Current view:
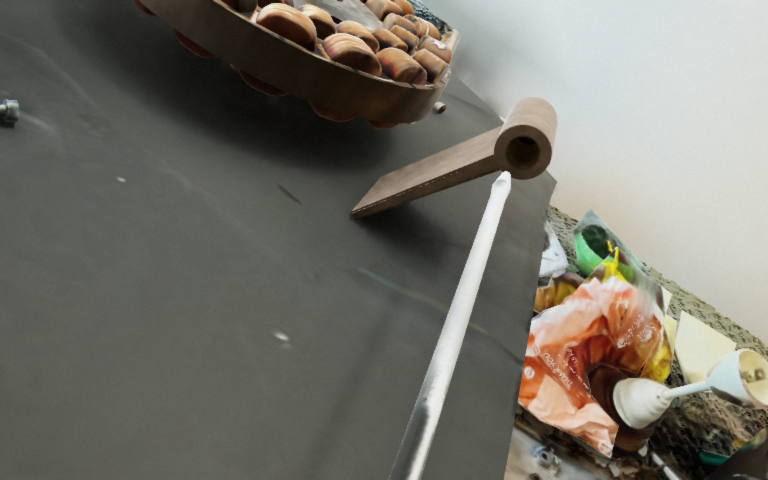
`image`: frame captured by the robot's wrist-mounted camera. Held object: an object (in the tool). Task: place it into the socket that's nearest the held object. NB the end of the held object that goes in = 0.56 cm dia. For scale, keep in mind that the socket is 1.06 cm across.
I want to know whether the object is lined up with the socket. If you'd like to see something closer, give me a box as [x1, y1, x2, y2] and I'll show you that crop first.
[460, 100, 580, 220]
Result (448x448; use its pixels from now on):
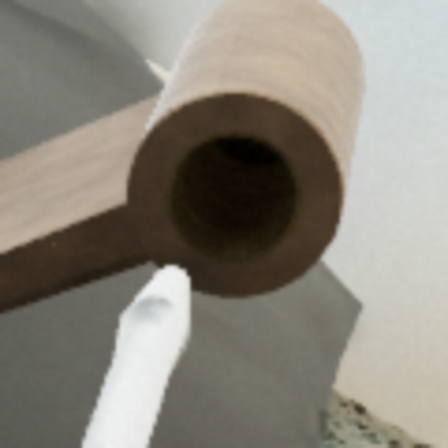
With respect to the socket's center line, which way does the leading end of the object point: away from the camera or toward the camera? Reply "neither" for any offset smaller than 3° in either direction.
neither
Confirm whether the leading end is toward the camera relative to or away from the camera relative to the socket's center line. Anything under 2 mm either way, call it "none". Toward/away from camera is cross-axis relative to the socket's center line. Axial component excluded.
away
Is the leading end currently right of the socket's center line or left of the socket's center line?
left
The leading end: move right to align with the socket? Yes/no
yes
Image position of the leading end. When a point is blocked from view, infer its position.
(171, 283)
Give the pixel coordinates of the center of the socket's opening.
(233, 197)
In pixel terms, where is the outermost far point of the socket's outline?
(214, 254)
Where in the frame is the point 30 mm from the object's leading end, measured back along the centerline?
(128, 417)
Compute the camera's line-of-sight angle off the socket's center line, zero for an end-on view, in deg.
17°
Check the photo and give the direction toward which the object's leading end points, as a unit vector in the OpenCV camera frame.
[0.26, -0.41, 0.88]
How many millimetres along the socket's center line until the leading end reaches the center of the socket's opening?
8.3 mm
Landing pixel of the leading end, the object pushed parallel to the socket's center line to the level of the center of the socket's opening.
(182, 253)
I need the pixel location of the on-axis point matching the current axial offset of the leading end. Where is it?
(224, 225)
